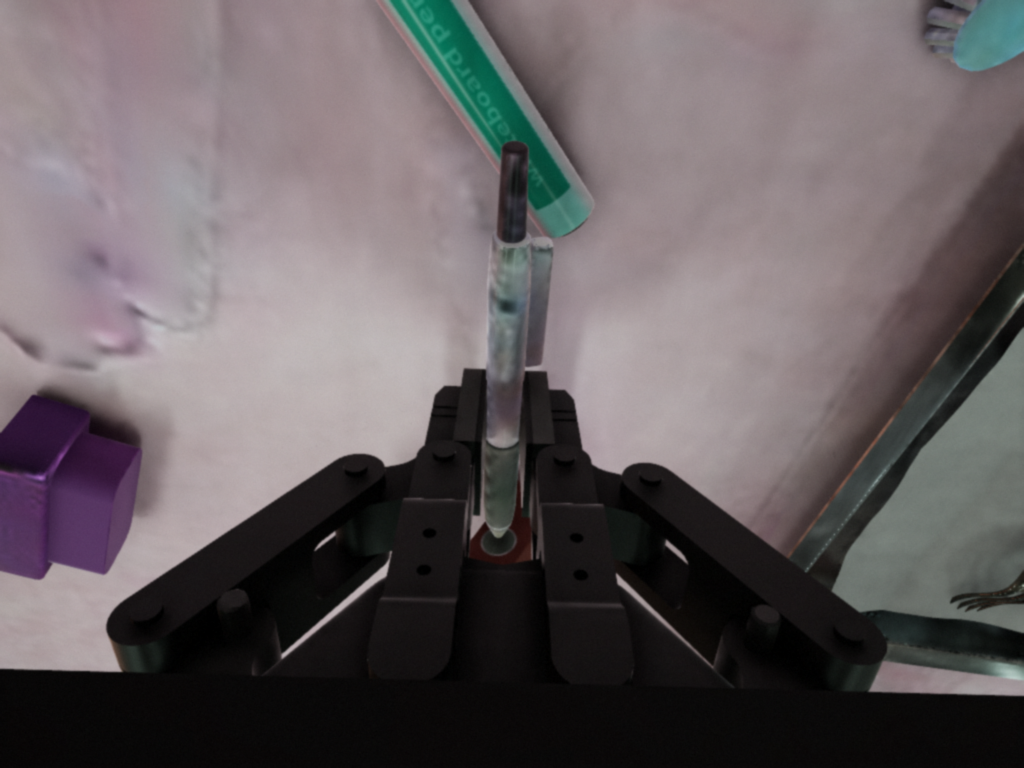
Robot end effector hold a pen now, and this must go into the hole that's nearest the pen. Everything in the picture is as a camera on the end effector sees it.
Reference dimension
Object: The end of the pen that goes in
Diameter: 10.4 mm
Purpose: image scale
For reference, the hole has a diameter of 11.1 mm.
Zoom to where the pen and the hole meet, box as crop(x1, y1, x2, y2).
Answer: crop(440, 440, 570, 570)
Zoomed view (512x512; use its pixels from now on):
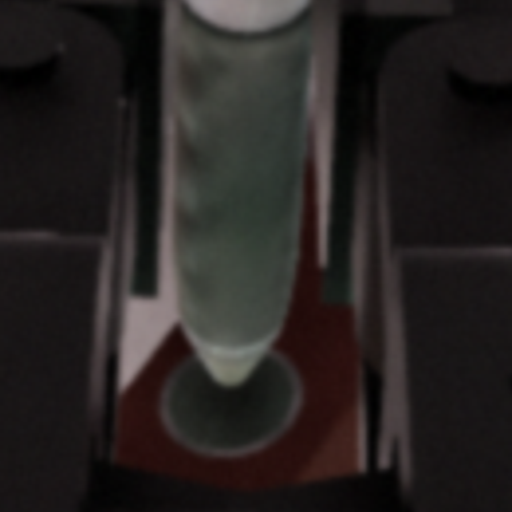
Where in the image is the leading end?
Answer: (229, 371)
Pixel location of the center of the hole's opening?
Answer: (230, 397)
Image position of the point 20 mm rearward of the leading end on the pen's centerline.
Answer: (234, 240)
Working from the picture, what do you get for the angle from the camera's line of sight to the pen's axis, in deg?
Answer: 32°
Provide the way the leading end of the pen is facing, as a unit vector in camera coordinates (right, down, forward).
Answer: [-0.04, 0.69, 0.72]
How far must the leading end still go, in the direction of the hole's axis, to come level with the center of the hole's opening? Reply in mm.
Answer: 4.3 mm
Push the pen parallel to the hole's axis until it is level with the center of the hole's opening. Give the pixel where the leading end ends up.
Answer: (236, 402)
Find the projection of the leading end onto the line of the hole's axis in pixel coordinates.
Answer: (224, 366)
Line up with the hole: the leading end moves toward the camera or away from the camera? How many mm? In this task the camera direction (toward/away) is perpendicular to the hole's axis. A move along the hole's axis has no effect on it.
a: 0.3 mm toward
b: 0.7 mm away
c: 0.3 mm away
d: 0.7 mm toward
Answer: b
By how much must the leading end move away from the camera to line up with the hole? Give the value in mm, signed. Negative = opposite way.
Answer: 0.7
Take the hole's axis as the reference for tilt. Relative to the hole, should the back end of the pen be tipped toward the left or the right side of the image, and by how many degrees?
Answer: Toward the left side, 7 degrees
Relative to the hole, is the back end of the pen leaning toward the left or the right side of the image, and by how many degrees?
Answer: Toward the right side, 7 degrees
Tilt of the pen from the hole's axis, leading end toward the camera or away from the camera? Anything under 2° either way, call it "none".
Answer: Away
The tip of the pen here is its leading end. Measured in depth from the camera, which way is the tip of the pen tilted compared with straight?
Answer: Away from the camera
